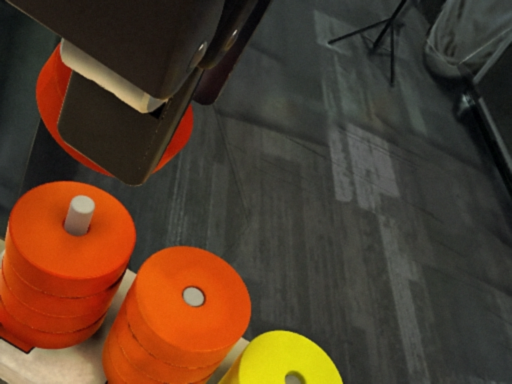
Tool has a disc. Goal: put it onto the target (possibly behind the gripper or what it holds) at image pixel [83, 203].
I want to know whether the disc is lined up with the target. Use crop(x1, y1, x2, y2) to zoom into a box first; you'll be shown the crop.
crop(0, 10, 240, 250)
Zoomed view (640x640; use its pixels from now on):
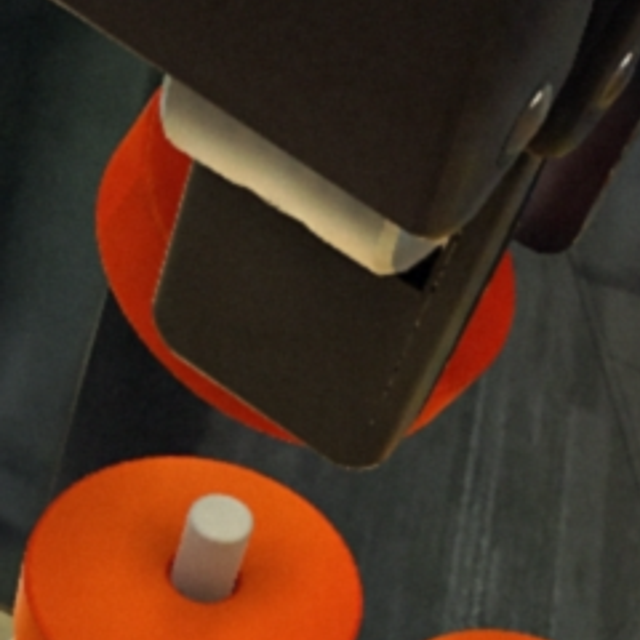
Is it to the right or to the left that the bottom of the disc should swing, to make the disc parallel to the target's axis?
right
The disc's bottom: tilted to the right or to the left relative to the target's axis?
left
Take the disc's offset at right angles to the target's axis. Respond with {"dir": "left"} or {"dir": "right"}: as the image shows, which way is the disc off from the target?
{"dir": "left"}
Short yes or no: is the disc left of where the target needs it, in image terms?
Yes
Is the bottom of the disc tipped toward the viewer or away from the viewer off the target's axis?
away
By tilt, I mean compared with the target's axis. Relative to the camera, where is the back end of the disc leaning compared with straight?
Toward the camera
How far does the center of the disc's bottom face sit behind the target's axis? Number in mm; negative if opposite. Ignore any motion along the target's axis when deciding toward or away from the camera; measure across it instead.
0.0
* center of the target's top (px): x=222, y=516
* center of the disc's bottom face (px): x=290, y=276
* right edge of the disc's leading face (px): x=457, y=368
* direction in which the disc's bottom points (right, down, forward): [-0.63, 0.45, 0.64]
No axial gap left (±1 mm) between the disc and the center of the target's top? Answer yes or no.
no
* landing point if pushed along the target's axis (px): x=216, y=514
